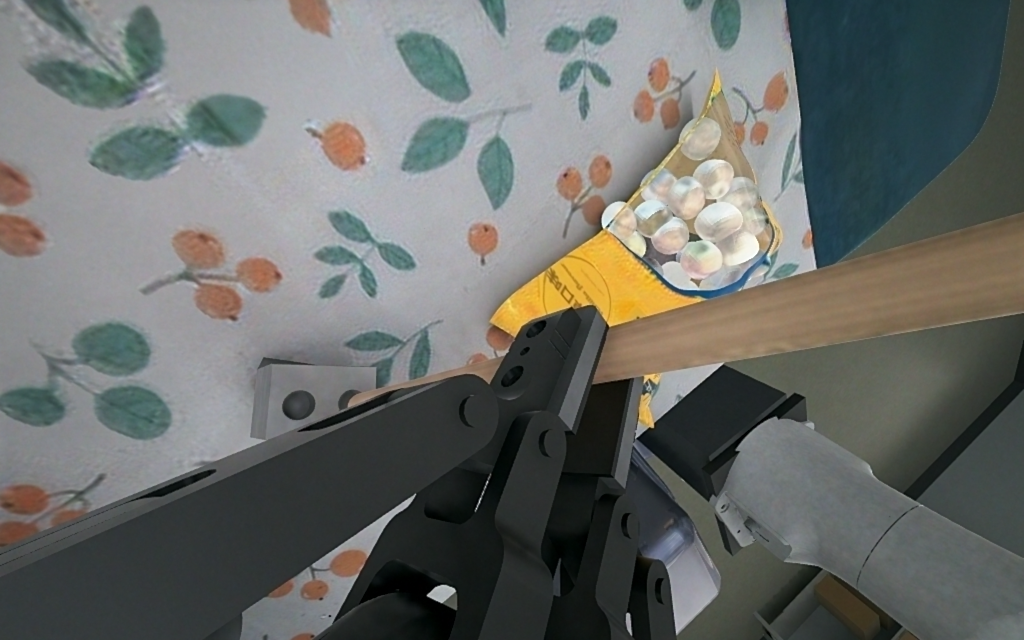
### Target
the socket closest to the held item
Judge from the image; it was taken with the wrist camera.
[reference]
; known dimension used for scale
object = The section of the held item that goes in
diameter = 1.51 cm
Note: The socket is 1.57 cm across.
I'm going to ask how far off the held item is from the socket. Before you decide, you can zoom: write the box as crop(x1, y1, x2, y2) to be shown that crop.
crop(310, 350, 410, 450)
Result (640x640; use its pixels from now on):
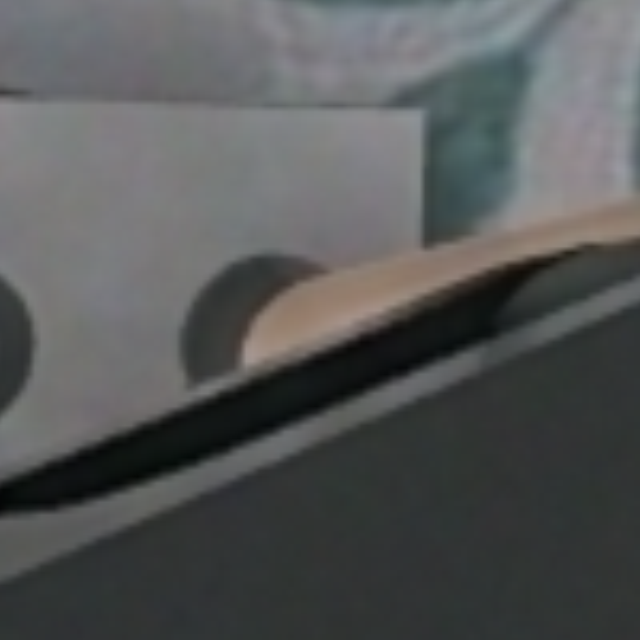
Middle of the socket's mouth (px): [270, 339]
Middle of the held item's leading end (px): [324, 365]
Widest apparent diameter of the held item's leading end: 179 px
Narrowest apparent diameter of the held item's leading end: 168 px
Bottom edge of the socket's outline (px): [267, 429]
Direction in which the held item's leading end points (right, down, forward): [-0.72, 0.25, 0.65]
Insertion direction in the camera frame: [-0.70, 0.18, 0.69]
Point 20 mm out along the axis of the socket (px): [365, 333]
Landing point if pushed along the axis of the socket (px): [254, 368]

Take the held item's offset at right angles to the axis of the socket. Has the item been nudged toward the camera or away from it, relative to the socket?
Toward it

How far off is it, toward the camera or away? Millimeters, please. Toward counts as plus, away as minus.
+1 mm

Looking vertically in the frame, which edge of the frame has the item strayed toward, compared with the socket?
The bottom edge

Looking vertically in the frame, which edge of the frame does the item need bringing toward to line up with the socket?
The top edge
